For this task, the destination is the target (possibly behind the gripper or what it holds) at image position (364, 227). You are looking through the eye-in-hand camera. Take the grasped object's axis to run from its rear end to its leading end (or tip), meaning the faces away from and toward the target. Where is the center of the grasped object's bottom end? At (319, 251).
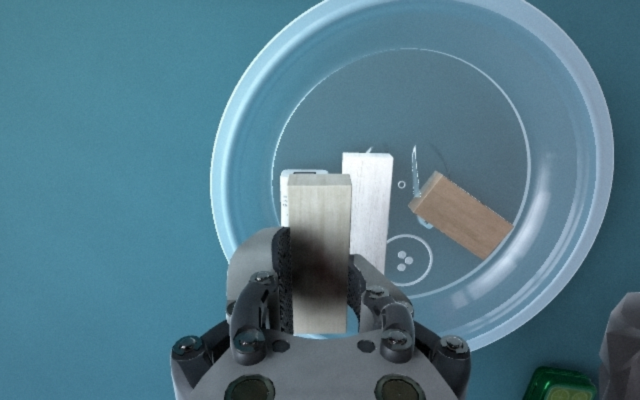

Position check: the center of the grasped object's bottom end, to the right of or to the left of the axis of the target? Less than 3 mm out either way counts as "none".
left

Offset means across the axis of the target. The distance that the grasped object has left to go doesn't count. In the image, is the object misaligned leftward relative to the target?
Yes

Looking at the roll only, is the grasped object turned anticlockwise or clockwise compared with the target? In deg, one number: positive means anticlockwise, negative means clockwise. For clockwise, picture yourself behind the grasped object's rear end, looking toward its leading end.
1

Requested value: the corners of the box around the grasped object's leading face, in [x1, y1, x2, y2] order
[288, 173, 349, 315]

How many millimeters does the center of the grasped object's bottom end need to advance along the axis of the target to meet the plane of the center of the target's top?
37.9 mm

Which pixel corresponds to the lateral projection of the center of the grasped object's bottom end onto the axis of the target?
(372, 253)

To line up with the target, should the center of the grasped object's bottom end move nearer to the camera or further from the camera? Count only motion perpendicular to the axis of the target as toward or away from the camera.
further

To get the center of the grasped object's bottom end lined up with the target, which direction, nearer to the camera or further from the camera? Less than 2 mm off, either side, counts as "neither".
further

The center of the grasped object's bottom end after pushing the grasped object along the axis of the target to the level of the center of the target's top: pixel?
(319, 225)

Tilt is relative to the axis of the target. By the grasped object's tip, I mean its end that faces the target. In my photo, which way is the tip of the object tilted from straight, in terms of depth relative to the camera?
Toward the camera

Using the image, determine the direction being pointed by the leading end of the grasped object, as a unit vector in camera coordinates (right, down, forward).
[-0.01, -0.44, 0.90]

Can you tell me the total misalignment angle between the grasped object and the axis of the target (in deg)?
9 deg
